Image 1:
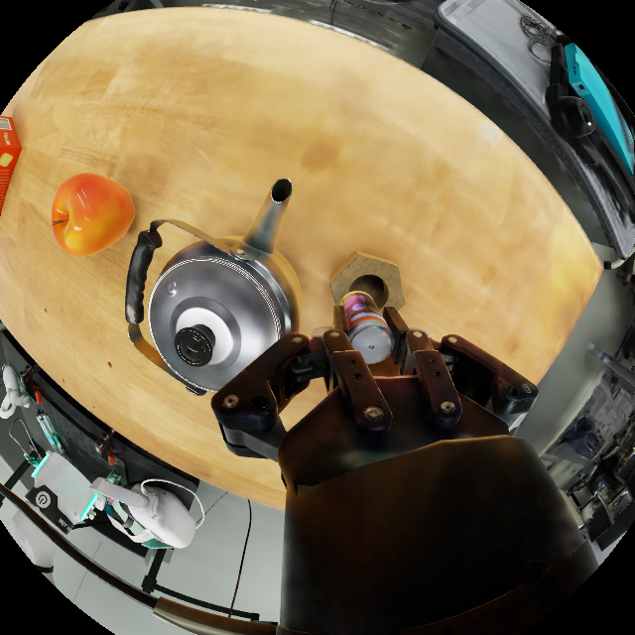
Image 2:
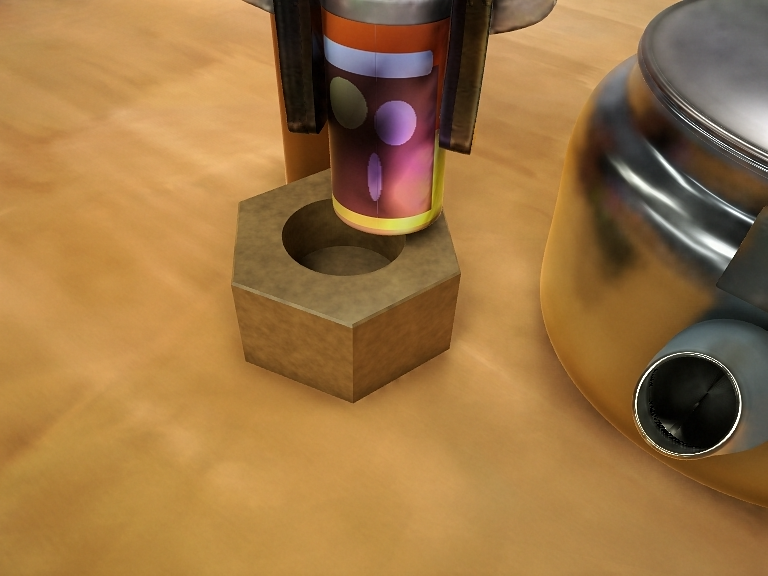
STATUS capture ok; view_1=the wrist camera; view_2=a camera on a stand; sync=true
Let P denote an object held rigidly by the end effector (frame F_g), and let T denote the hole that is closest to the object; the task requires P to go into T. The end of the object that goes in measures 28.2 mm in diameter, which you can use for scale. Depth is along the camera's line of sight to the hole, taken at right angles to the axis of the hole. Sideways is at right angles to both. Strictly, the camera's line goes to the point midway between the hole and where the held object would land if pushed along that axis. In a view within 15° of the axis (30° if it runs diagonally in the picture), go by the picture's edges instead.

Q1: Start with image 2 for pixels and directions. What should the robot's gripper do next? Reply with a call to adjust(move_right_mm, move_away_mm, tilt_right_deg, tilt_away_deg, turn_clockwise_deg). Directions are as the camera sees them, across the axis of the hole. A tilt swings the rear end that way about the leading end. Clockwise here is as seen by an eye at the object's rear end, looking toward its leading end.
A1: adjust(-10.7, -7.9, -1, -5, 0)
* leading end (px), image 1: [356, 307]
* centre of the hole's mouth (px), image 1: [368, 294]
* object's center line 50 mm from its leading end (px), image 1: [366, 341]
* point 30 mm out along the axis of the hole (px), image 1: [376, 306]
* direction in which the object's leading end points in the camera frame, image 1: [0.02, -0.44, 0.90]
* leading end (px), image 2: [386, 208]
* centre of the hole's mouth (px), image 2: [344, 234]
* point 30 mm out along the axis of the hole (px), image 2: [342, 126]
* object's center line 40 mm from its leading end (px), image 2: [394, 50]
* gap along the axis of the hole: 2.1 mm
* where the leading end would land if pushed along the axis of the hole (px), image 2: [386, 215]
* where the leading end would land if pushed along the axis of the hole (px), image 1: [356, 306]
